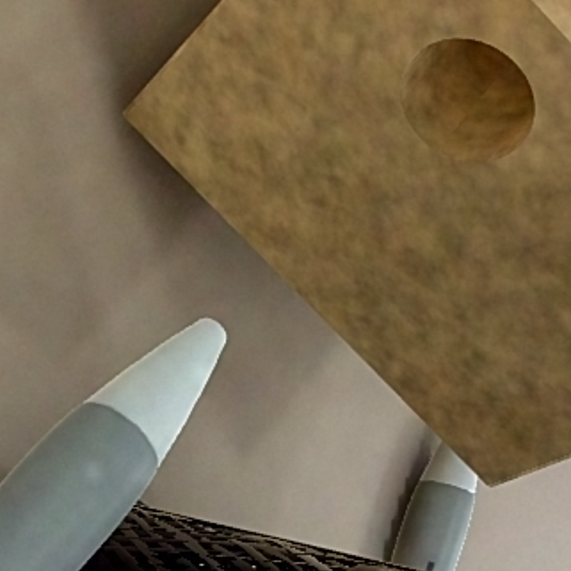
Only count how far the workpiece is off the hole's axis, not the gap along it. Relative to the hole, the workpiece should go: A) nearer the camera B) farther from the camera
A

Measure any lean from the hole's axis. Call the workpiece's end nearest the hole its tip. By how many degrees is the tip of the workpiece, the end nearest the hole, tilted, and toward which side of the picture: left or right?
2° to the right

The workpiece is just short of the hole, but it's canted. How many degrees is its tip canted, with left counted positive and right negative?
-2°

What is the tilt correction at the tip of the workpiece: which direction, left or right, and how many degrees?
Left, 2°

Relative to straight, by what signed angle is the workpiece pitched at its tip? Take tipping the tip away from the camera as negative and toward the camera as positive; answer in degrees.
+6°

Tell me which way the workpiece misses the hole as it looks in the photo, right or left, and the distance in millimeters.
Left, 5.0 millimeters
